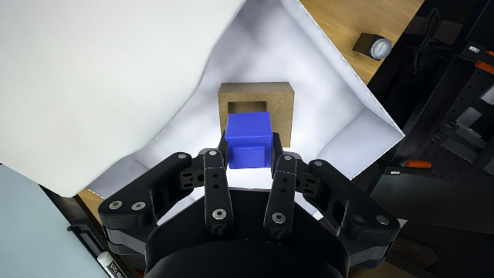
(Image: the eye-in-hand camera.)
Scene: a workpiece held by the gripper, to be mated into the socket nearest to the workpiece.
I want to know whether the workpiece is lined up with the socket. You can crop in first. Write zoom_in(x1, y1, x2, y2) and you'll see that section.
zoom_in(200, 80, 300, 180)
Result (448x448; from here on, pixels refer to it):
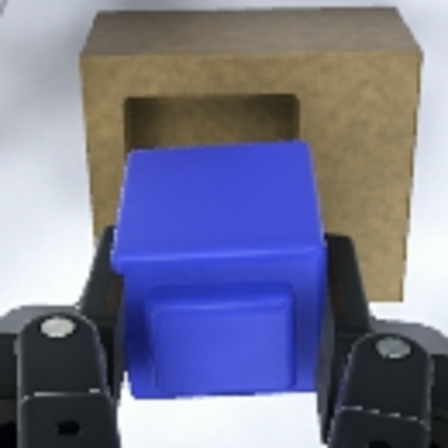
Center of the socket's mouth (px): [212, 169]
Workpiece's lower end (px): [222, 212]
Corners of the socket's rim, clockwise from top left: [121, 96], [300, 93], [296, 237], [130, 239]
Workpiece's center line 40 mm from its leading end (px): [222, 332]
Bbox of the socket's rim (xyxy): [121, 93, 300, 239]
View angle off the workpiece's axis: 31°
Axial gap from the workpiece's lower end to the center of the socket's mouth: 11.9 mm
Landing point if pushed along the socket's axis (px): [222, 188]
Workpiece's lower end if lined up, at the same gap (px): [211, 192]

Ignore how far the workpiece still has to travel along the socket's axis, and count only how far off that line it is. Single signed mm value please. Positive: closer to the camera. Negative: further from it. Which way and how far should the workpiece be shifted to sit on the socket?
4.4

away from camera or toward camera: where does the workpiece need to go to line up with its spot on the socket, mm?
toward camera, 4.4 mm

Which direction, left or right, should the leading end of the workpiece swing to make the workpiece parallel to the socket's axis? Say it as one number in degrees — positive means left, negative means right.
0

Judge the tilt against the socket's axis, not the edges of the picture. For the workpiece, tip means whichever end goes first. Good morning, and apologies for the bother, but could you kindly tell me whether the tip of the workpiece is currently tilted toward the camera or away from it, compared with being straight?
Toward

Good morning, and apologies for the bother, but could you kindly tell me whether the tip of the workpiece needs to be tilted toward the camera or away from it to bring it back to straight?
Away

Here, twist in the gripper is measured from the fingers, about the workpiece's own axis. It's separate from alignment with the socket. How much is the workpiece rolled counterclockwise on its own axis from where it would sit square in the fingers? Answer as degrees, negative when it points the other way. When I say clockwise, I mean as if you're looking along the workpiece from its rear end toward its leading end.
7
